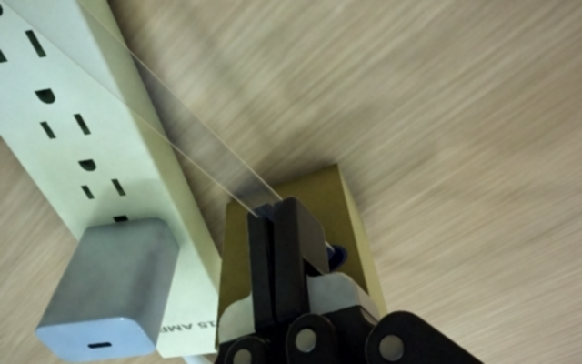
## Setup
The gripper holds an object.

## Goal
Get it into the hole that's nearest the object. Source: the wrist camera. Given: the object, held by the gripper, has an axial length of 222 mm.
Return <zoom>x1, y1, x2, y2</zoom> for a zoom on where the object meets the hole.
<zoom>270, 220, 370, 320</zoom>
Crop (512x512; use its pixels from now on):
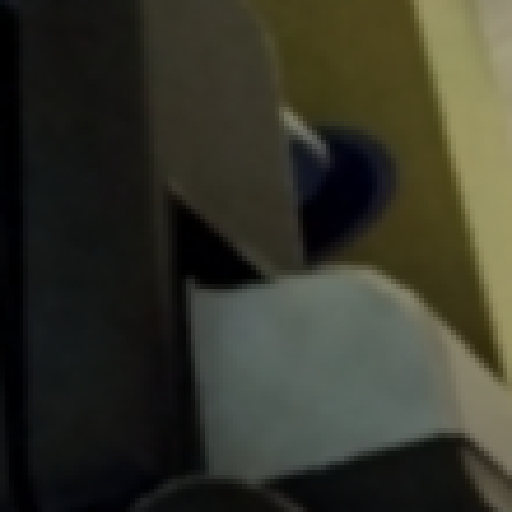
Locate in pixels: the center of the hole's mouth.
(278, 200)
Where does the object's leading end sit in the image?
(264, 180)
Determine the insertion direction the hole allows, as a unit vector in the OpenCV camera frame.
[0.39, 0.71, 0.59]
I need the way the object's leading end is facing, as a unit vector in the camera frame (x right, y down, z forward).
[0.48, 0.51, 0.72]
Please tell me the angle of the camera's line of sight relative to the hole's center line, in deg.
43
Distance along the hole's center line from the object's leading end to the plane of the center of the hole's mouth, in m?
0.002 m
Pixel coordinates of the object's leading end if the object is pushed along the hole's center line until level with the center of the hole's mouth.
(277, 202)
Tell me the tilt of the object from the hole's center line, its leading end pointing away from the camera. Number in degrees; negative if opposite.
10
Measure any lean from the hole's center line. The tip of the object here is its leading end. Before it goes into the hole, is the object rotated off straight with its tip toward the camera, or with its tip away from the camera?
It's rotated with its tip away from the camera.
